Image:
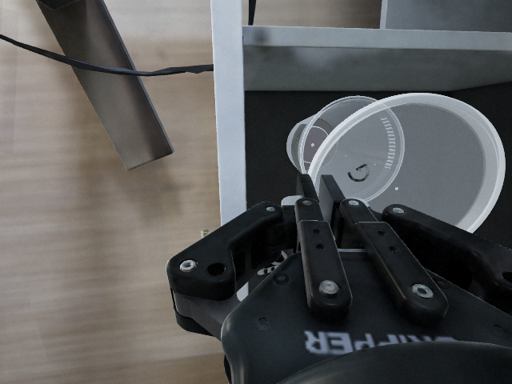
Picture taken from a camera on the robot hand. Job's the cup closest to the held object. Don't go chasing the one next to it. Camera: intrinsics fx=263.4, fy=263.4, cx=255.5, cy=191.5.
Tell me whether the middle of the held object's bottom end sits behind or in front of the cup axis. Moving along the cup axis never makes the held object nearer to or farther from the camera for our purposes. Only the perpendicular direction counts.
In front
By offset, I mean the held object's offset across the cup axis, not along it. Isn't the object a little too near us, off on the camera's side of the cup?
Yes
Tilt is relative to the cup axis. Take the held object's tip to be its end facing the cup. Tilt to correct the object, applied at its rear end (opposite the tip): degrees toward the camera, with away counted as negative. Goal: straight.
-5.4°
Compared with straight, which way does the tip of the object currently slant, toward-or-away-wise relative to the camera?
Away from the camera
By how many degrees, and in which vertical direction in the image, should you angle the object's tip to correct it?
11.4° down
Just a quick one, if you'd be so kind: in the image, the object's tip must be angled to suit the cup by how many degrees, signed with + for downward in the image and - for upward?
+11.4°
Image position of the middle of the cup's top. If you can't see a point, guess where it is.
[353, 153]
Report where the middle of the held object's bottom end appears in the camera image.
[396, 187]
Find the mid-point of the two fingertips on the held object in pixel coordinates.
[314, 187]
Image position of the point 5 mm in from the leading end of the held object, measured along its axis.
[399, 190]
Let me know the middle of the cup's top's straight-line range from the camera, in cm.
30.0 cm
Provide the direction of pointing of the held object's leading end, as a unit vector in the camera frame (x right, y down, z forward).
[0.03, -0.40, 0.92]
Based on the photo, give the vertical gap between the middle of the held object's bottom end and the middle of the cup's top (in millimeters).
112 mm
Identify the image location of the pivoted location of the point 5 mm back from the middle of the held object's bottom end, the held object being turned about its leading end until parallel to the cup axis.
[401, 189]
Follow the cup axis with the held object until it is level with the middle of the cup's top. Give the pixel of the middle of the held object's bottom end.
[330, 164]
